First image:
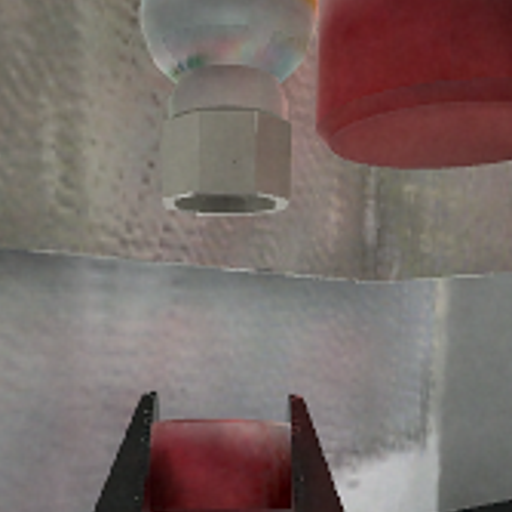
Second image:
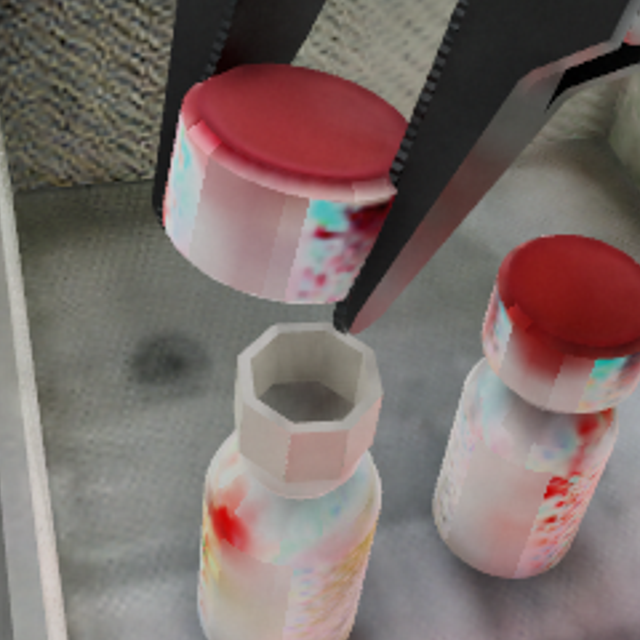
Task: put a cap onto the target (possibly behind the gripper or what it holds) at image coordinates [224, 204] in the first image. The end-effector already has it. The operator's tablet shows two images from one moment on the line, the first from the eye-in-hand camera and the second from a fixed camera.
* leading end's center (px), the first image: (221, 426)
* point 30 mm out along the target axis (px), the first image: (221, 427)
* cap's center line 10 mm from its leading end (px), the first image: (221, 494)
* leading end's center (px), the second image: (279, 232)
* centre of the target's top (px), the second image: (309, 374)
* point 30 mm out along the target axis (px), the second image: (337, 188)
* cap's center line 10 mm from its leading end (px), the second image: (301, 146)
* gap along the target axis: 30.8 mm
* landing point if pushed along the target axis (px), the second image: (258, 426)
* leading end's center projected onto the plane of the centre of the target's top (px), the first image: (225, 217)
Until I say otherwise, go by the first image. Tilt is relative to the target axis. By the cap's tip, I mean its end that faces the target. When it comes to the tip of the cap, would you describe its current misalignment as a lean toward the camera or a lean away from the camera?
Away
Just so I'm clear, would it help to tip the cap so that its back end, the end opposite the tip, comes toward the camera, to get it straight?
No
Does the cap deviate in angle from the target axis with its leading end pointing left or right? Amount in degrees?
0 deg
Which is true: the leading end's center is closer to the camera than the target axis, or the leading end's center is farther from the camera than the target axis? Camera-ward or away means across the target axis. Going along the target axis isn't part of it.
farther
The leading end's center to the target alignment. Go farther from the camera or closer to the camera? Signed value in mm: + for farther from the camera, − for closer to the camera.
-9.9
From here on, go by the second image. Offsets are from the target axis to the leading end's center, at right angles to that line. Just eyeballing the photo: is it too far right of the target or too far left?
It's too far left.
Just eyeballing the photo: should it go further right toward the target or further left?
It should go further right.
